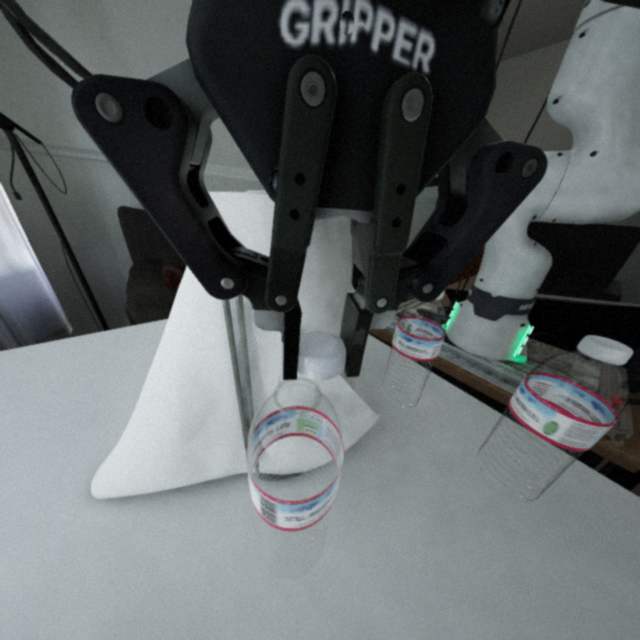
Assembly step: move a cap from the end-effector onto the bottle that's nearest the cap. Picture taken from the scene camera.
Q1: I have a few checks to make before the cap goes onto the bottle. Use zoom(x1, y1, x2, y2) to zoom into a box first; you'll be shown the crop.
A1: zoom(240, 310, 380, 450)
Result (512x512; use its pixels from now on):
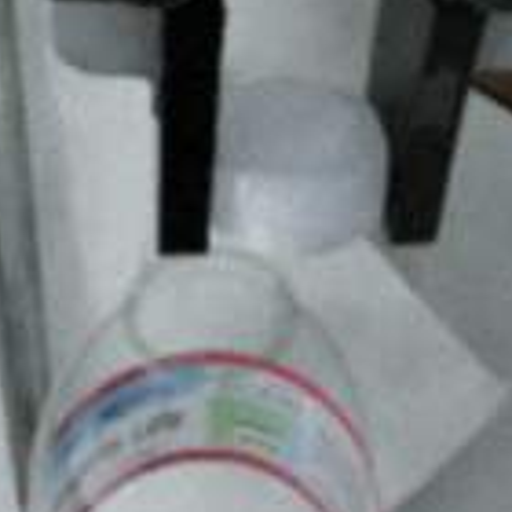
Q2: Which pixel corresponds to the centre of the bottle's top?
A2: (213, 256)
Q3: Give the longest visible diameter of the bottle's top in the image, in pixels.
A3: 148
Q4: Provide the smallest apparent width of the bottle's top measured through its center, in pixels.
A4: 104
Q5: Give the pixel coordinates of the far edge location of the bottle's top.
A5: (219, 208)
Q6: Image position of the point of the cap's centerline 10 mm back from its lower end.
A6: (293, 134)
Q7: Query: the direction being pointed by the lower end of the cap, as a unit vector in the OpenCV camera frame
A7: [-0.07, 0.88, 0.48]
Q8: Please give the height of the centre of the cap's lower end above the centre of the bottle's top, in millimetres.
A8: 11.8
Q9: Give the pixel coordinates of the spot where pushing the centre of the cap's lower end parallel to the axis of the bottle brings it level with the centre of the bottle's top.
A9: (283, 251)
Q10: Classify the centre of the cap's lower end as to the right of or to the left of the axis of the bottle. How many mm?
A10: 10.5 mm right
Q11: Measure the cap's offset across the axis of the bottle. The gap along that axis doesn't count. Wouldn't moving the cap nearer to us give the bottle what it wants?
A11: Yes
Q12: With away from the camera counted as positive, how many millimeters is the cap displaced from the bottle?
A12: 1.9 mm
